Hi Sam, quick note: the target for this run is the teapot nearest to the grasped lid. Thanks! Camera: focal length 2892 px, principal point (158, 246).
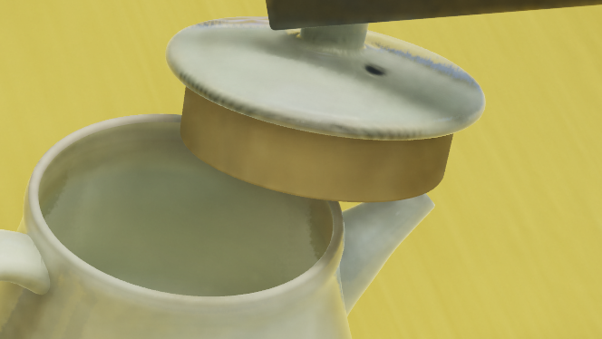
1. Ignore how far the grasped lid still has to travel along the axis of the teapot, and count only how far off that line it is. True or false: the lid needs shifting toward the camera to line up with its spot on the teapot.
True
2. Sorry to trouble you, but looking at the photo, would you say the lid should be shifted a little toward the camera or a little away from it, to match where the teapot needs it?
toward
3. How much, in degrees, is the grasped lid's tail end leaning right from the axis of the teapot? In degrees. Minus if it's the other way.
0
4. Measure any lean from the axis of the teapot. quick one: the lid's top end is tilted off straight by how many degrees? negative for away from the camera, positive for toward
-15°
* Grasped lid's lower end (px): (311, 152)
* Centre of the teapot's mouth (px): (186, 203)
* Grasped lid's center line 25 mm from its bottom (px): (333, 31)
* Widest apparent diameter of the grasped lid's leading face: 268 px
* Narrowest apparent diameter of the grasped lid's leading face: 89 px
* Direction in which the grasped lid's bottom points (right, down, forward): [-0.15, 0.92, 0.37]
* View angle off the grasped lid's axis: 71°
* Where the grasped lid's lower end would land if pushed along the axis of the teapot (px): (304, 189)
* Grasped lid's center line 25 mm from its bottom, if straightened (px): (331, 45)
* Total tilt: 15°
